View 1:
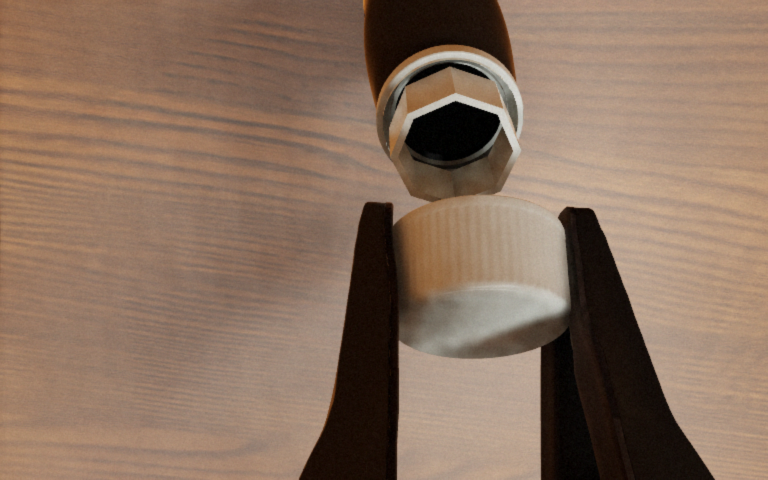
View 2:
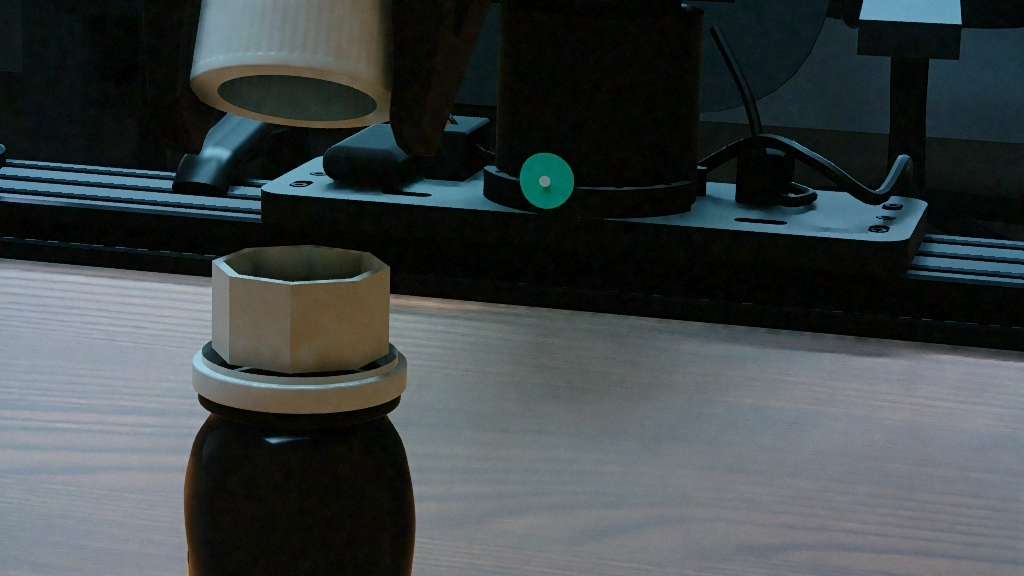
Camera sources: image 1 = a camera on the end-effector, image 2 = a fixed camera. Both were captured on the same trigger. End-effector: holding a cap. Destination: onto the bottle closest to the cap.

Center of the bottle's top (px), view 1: [455, 153]
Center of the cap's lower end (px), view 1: [474, 242]
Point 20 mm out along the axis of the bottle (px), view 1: [465, 211]
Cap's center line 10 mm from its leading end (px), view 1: [477, 295]
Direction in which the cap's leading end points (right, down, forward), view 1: [0.00, -0.87, 0.50]
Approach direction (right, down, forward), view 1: [-0.01, -0.57, 0.82]
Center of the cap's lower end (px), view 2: [297, 98]
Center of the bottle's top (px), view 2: [301, 263]
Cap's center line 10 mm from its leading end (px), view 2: [304, 29]
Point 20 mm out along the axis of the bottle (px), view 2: [302, 120]
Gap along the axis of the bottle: 22.2 mm
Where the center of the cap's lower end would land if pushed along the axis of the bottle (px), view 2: [295, 255]
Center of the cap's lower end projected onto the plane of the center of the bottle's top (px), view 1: [462, 176]
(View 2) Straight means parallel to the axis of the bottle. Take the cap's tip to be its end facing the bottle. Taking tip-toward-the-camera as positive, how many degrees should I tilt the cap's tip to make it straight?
-25 degrees
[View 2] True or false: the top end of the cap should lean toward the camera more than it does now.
True
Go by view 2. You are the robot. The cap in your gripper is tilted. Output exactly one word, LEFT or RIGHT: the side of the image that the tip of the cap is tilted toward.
LEFT
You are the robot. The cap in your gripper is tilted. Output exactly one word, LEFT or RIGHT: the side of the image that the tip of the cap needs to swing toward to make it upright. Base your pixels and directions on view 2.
RIGHT
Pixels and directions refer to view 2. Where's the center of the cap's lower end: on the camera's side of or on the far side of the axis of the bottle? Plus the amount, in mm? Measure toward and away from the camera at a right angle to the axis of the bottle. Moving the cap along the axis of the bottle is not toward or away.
5.0 mm to the far side
